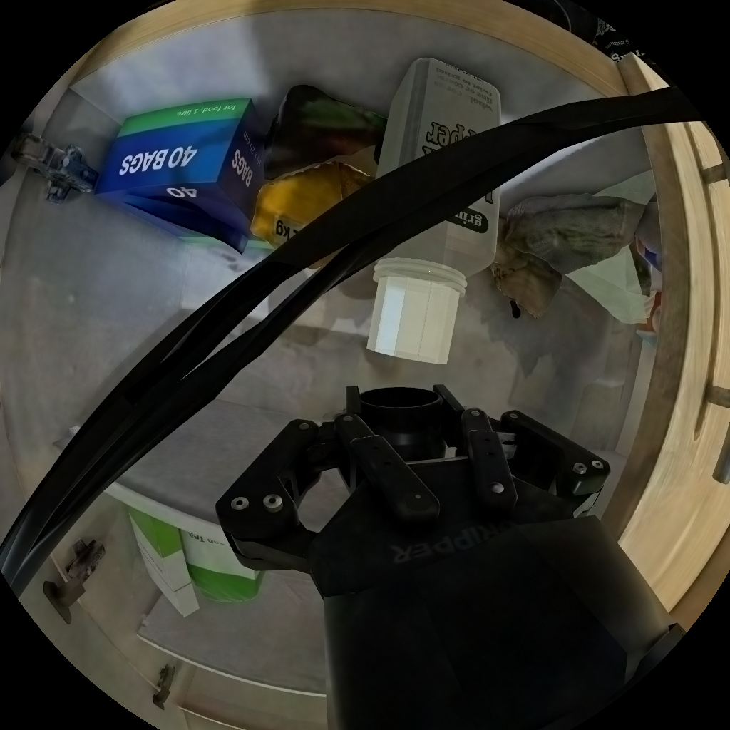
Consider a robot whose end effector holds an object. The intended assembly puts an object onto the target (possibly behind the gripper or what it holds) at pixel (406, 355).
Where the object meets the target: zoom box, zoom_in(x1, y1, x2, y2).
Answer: zoom_in(310, 300, 480, 470)
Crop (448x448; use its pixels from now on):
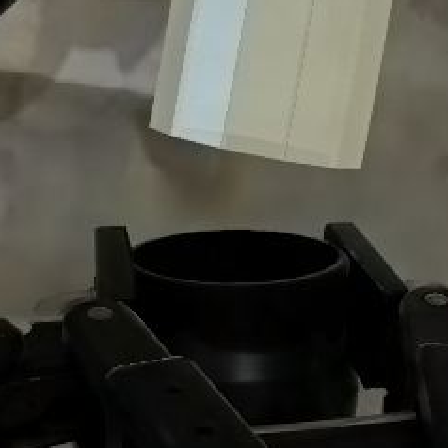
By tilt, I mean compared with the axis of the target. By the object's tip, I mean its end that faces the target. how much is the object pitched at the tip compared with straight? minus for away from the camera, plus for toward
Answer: +2°
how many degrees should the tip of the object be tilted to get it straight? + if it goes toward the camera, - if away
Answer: -2°
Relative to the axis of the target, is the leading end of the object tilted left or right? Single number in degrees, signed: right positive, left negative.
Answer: -11
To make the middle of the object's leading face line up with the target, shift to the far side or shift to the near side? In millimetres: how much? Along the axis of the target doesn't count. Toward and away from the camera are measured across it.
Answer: Can't tell exactly from this view: somewhere between 23.0 mm to the near side and 4.0 mm to the near side. I'd look again from closer, or from another side.
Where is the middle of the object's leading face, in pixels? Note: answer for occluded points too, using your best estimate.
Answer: (235, 252)
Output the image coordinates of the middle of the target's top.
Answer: (255, 145)
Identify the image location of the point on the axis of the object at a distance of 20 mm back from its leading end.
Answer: (235, 343)
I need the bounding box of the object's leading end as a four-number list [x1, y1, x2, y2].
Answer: [121, 227, 349, 286]
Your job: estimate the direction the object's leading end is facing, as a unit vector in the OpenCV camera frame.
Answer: [-0.03, -0.99, -0.15]
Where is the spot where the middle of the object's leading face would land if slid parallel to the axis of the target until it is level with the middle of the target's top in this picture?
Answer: (257, 143)
